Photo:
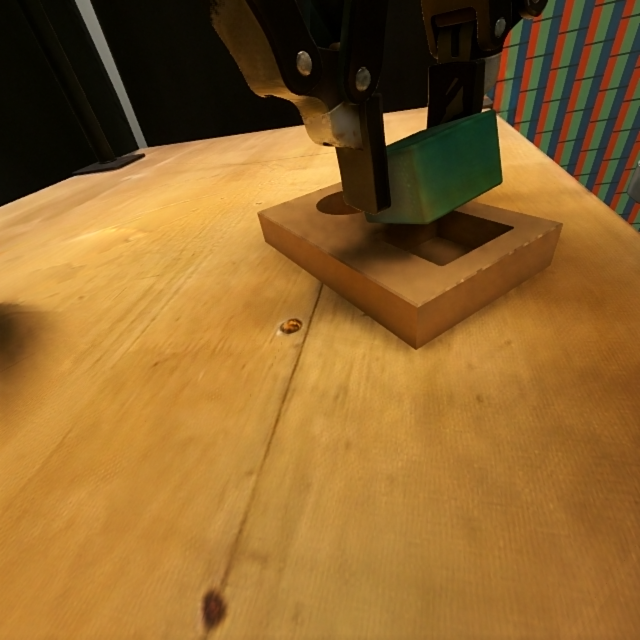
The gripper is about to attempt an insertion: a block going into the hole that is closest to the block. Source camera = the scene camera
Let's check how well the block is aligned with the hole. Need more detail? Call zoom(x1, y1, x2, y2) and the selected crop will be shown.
zoom(310, 60, 590, 340)
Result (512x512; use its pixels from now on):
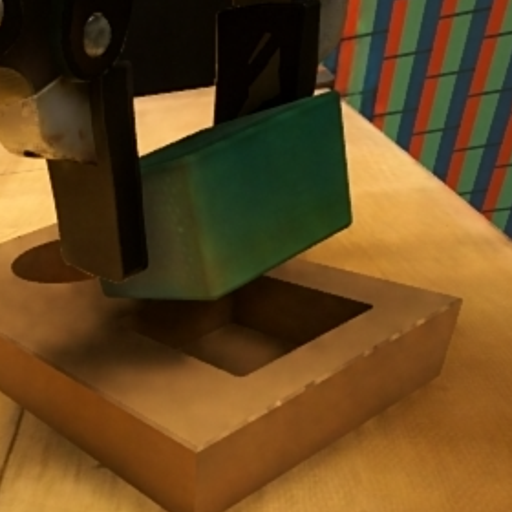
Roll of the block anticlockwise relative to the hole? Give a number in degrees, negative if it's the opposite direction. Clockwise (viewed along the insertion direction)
-1.0
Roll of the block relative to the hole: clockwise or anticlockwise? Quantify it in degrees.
clockwise, 1.0 degrees
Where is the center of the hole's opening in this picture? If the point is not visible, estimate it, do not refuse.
[238, 314]
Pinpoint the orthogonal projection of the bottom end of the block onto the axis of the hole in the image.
[241, 267]
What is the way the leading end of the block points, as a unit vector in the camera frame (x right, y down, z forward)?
[0.34, 0.83, 0.45]
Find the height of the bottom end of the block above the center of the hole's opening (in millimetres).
11 mm
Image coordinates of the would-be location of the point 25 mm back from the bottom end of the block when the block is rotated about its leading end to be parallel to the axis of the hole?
[226, 140]
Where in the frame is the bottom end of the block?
[219, 265]
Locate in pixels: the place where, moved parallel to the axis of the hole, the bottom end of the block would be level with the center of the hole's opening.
[217, 312]
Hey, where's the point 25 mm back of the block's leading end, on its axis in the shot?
[196, 145]
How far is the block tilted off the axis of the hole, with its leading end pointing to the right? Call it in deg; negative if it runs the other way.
+13.3
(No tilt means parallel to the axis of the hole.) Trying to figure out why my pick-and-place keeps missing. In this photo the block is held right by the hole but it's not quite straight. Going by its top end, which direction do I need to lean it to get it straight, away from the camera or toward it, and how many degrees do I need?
Toward the camera, 6.5°
